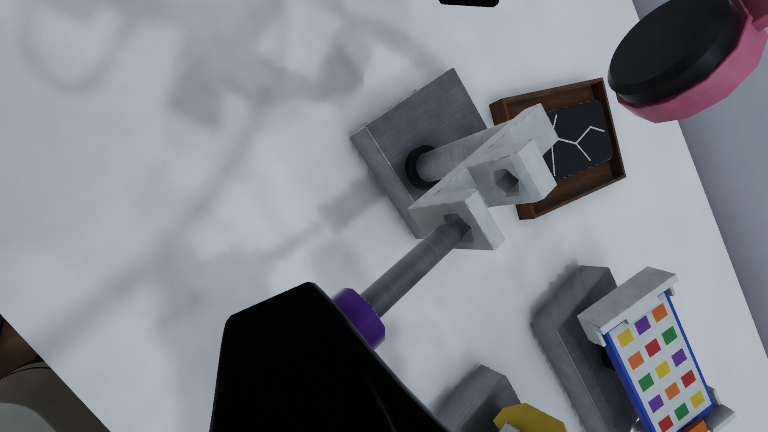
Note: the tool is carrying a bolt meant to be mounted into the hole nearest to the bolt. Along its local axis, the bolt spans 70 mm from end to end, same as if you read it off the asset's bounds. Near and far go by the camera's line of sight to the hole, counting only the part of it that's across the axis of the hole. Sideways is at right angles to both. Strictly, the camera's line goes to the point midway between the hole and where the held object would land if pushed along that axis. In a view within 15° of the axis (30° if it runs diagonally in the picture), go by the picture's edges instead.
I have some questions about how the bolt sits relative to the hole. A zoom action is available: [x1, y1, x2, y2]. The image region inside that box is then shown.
[370, 180, 490, 300]
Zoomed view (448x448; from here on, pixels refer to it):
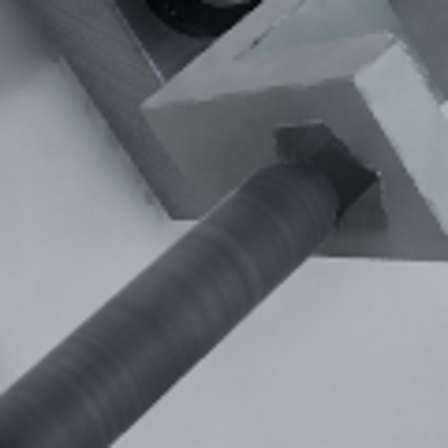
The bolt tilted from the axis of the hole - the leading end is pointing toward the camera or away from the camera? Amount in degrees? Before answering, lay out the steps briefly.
If it were straight, the bolt would be seen about 60° from end-on
It's seen about 55° from end-on
Its rear end leans 60 - 55 = 5° toward the camera, so its leading end points away from the camera
Final answer: Away, 5°
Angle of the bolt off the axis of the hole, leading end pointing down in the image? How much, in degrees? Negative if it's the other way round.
+1
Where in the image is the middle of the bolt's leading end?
[311, 187]
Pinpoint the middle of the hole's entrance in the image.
[328, 176]
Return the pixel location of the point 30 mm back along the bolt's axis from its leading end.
[57, 419]
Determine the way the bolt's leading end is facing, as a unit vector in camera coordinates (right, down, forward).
[0.70, -0.53, 0.48]
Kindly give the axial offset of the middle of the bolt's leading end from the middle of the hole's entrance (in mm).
1.9 mm
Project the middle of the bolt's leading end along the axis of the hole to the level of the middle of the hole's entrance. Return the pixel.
[325, 173]
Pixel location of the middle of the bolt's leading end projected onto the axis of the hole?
[313, 189]
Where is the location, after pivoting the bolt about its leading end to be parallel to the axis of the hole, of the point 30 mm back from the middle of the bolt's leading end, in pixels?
[52, 433]
